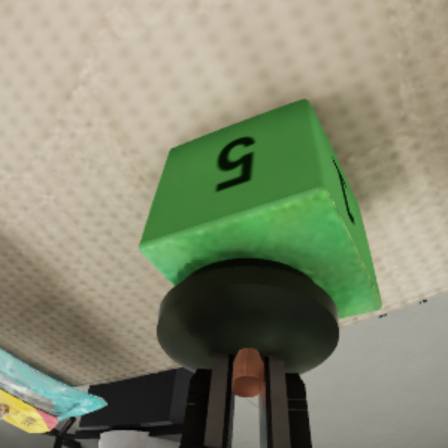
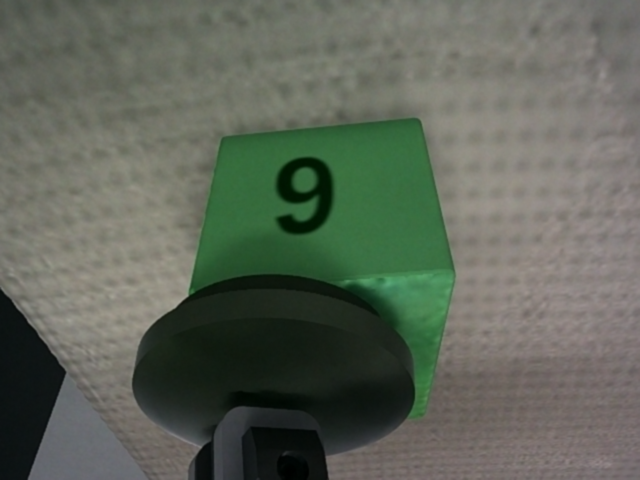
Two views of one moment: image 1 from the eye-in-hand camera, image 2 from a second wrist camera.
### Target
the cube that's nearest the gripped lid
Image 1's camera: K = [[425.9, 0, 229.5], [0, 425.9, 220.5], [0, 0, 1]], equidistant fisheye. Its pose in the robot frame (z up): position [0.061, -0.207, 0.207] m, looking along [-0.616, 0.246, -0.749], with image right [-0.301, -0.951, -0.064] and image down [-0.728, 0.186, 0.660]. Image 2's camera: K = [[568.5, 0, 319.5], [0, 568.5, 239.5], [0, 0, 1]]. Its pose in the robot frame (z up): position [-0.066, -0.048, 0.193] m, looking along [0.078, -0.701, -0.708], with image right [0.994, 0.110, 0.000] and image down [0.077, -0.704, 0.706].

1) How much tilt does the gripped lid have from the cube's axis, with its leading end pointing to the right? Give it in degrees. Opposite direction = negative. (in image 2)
0

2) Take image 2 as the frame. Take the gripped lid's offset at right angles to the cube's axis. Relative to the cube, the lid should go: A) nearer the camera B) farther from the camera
B

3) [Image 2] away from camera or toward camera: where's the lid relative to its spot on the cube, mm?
toward camera, 11 mm
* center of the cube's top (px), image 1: (269, 283)
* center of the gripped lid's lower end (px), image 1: (248, 309)
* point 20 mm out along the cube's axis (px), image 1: (268, 329)
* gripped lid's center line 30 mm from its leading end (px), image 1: (246, 379)
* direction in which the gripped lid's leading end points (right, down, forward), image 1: [0.05, -0.66, 0.75]
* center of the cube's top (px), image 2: (315, 366)
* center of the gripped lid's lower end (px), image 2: (278, 347)
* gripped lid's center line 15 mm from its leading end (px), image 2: (274, 401)
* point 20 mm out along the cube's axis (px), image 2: (315, 436)
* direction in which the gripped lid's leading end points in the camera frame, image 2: [0.01, -0.72, 0.70]
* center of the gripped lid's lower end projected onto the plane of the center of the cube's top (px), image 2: (278, 341)
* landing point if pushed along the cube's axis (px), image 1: (248, 305)

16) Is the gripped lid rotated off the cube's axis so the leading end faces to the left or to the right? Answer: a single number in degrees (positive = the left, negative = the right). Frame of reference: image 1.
1
